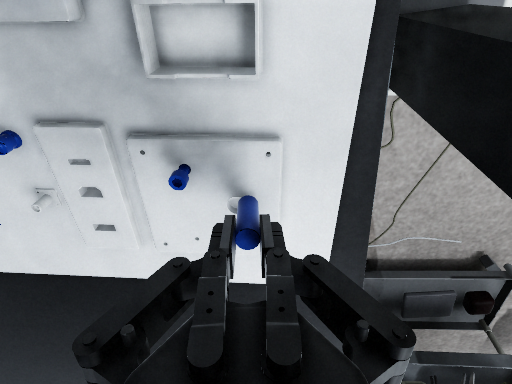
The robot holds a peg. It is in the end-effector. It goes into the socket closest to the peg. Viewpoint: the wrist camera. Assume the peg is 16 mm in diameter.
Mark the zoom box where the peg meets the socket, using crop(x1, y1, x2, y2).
crop(180, 160, 300, 280)
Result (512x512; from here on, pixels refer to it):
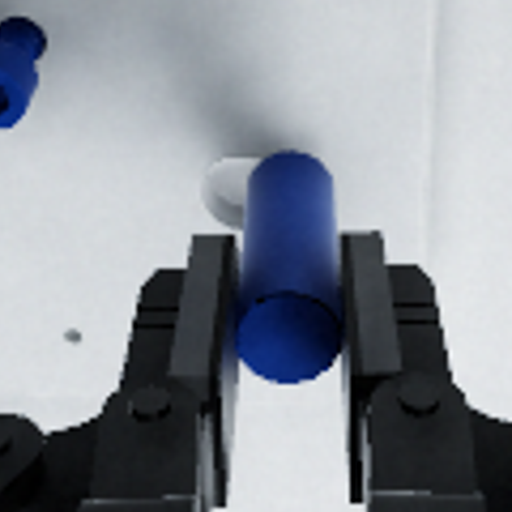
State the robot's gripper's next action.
Tilt the peg's tail end 3.0 degrees left and 10.7 degrees away from the camera, pivoting on its leading end. Shift the peg 8 mm left and 5 mm away from the camera. Then guide it straight in.
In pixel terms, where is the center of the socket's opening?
(246, 195)
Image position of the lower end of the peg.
(290, 189)
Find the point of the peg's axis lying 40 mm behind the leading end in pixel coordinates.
(288, 307)
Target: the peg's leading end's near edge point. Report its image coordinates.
(297, 150)
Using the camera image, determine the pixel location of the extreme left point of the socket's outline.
(200, 187)
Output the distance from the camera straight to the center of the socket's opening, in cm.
23.6 cm
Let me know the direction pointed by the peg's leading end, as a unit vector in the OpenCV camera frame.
[-0.02, -0.41, 0.91]
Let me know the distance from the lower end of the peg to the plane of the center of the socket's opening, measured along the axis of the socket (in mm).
3 mm
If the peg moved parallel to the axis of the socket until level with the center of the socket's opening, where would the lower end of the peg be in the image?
(292, 179)
